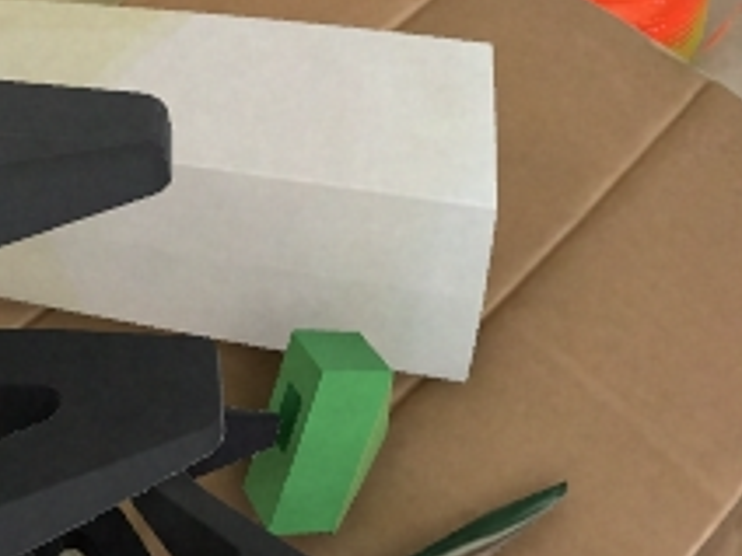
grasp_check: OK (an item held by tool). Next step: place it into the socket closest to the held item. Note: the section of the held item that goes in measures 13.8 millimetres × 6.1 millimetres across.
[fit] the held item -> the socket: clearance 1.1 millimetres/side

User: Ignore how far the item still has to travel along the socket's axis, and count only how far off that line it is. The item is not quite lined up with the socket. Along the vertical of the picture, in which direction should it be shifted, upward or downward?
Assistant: Upward
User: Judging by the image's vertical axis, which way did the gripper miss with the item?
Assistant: Down
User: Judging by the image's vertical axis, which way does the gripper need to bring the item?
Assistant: Up
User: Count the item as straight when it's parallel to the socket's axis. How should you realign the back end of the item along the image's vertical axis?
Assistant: Tilt it up
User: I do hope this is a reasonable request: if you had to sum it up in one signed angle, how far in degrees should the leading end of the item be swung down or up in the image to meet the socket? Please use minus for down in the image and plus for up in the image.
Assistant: -6.6°
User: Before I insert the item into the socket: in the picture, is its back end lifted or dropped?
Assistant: Dropped
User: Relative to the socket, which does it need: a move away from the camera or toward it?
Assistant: away
